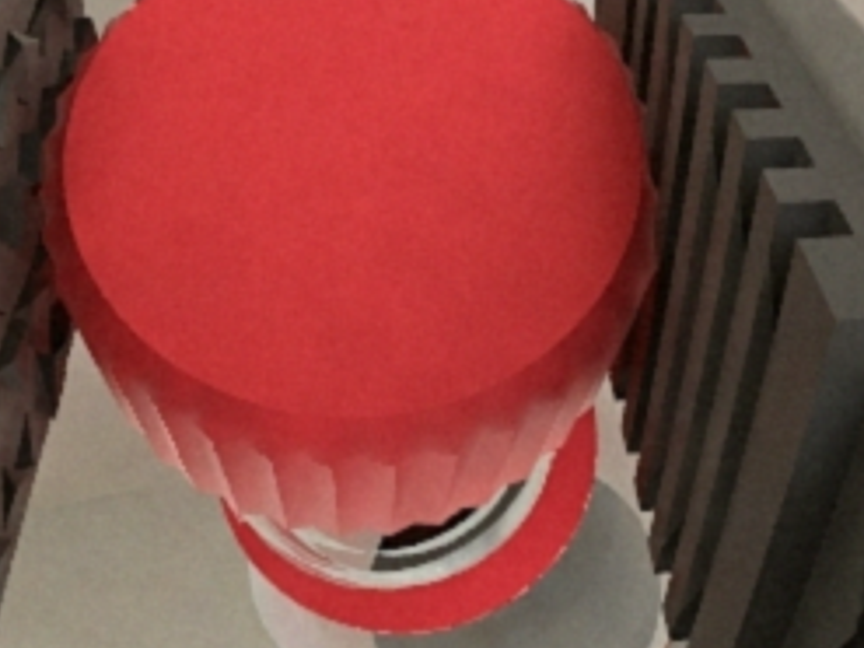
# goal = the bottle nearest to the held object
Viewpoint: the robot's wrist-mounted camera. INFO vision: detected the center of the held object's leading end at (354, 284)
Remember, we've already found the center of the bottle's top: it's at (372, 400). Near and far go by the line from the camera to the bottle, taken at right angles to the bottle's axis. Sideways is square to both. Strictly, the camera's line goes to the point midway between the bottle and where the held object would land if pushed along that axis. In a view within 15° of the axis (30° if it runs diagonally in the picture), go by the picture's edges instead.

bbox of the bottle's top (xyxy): [206, 242, 546, 570]
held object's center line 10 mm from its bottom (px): (353, 202)
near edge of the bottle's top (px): (465, 547)
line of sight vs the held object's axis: 24.5°
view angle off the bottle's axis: 17.1°
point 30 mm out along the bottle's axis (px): (271, 255)
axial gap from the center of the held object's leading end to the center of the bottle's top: 20 mm
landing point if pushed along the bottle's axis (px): (404, 373)

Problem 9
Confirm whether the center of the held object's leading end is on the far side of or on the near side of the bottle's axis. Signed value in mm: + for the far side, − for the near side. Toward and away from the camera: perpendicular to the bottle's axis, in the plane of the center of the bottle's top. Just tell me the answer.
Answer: 1

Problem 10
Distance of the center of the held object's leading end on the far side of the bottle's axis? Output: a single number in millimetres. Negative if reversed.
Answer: 1

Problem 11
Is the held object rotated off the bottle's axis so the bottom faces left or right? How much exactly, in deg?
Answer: left, 11.1°

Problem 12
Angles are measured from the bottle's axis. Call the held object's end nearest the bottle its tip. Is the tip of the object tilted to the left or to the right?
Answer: The tip is tilted to the left.

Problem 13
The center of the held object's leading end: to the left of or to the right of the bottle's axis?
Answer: right

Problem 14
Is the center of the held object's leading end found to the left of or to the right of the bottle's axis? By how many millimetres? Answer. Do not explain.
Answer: right, 3 mm
